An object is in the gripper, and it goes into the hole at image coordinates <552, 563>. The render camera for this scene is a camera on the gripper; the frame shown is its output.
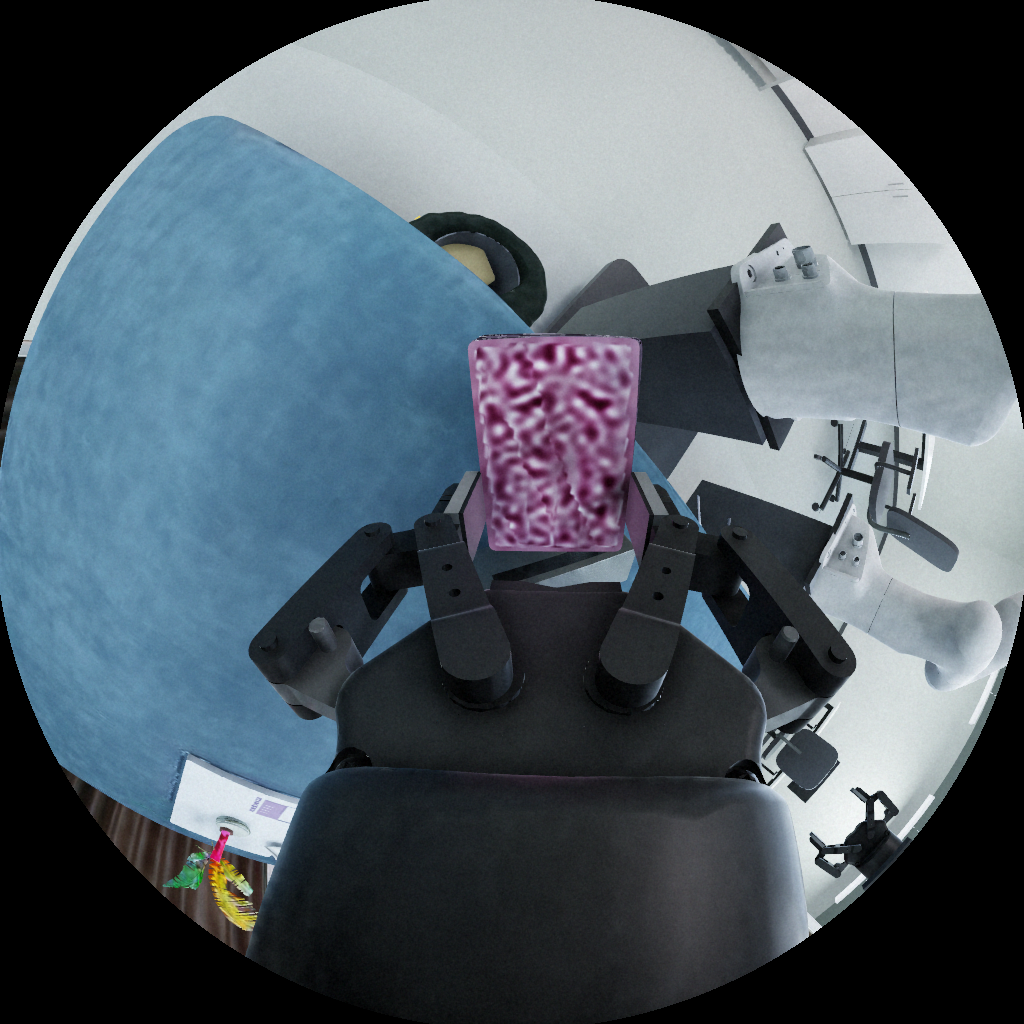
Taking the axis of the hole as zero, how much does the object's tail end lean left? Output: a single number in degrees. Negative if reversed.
4
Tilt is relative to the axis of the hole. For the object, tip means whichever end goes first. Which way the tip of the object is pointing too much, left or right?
It points too much to the right.
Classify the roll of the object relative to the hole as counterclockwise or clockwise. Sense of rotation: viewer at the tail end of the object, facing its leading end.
Clockwise
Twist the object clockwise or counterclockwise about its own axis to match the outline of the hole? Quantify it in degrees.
Counterclockwise, 28°
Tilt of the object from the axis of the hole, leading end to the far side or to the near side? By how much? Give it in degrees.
Near side, 6°
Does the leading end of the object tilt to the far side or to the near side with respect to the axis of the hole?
Near side
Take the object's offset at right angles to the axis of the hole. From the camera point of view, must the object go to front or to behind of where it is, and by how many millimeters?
To behind, 5.5 mm
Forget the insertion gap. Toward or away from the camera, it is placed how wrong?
Too much toward the camera
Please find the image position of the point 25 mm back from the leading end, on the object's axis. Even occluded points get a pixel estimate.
[556, 500]
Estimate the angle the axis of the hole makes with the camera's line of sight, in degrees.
43°
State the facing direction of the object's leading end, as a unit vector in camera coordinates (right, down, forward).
[0.05, 0.85, 0.53]
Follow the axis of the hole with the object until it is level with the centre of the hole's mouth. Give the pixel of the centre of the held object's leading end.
[552, 571]
